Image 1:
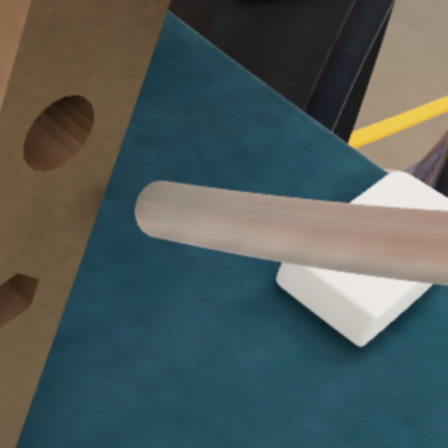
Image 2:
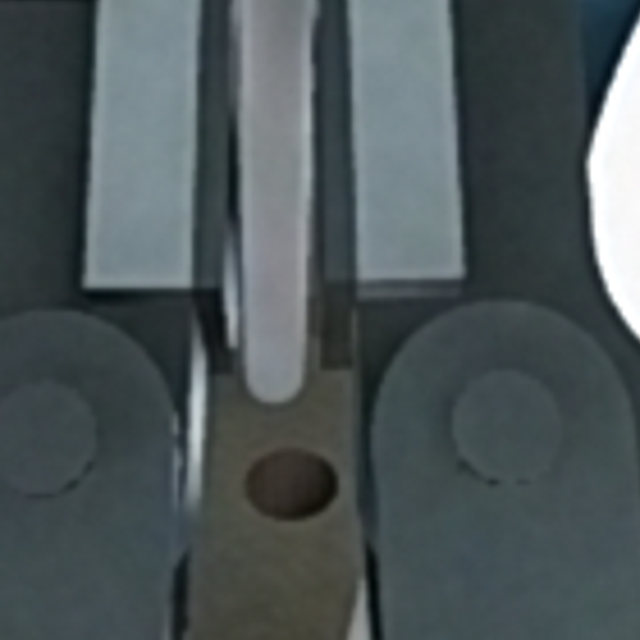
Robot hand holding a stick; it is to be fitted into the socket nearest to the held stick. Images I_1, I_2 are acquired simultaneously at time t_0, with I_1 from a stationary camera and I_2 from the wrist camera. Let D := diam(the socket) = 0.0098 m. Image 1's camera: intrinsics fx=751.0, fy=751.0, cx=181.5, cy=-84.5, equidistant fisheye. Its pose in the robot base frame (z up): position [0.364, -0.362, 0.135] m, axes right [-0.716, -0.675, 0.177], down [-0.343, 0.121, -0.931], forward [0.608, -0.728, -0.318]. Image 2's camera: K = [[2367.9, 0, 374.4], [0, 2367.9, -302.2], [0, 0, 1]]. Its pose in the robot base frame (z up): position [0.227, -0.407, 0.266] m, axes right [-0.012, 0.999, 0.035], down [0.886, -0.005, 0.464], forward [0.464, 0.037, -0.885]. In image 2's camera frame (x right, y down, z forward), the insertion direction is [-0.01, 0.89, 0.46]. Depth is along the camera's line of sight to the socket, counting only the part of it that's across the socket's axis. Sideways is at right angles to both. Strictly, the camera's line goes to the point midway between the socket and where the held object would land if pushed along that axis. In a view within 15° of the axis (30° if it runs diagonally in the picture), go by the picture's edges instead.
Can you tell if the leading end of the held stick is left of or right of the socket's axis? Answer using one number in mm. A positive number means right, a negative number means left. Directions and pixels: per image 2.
-1.7
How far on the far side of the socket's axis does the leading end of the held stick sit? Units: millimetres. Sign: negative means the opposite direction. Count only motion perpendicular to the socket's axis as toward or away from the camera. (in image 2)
1.7
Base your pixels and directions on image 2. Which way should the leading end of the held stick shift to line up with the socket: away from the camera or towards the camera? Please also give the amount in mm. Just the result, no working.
1.7 mm towards
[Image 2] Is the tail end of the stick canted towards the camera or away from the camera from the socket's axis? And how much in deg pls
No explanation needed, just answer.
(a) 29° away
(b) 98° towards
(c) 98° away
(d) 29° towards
d
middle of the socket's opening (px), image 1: [59, 134]
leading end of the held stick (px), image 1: [152, 207]
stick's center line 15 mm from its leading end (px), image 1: [269, 227]
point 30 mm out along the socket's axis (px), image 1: [275, 300]
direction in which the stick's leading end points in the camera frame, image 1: [-0.71, 0.15, 0.69]
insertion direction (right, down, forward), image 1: [-0.72, -0.34, 0.61]
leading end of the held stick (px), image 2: [274, 377]
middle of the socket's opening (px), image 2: [291, 484]
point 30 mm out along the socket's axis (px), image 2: [290, 259]
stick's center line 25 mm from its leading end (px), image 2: [274, 293]
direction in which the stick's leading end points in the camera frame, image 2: [-0.04, 0.55, 0.83]
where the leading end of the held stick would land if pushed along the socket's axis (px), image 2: [275, 472]
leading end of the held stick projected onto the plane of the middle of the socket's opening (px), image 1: [69, 141]
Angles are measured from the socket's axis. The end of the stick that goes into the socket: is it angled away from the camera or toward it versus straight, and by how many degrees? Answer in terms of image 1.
Away from the camera, 22°
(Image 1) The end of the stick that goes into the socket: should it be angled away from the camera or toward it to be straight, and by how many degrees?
Toward the camera, 22°
